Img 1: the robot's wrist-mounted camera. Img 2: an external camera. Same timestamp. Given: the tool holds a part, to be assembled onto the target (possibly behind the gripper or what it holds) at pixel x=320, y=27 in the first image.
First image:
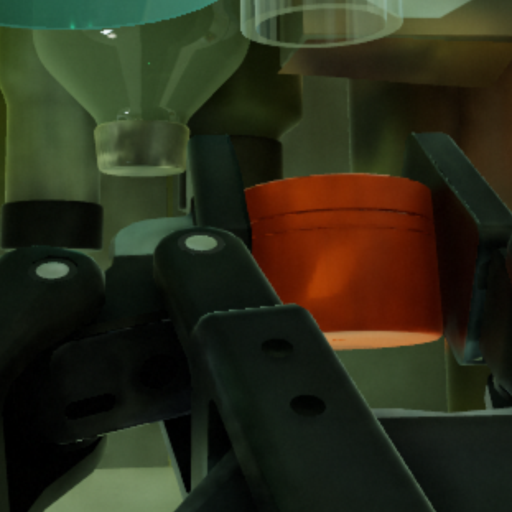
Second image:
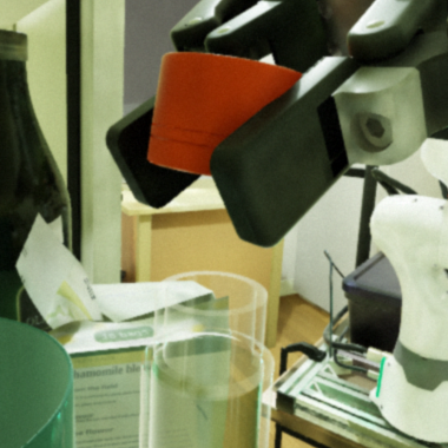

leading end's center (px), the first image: x=327, y=198
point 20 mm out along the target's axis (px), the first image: x=324, y=147
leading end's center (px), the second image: x=219, y=170
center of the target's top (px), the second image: x=211, y=291
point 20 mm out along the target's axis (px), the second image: x=215, y=207
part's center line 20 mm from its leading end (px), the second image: x=233, y=78
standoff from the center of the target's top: 28 mm
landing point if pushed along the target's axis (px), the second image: x=213, y=291
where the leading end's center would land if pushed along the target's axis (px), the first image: x=322, y=26
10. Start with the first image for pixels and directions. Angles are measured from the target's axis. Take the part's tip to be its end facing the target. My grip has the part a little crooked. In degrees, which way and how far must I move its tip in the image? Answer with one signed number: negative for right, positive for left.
-2°
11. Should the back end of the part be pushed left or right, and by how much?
Left, 2°
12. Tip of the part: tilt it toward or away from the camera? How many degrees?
Toward, 7°
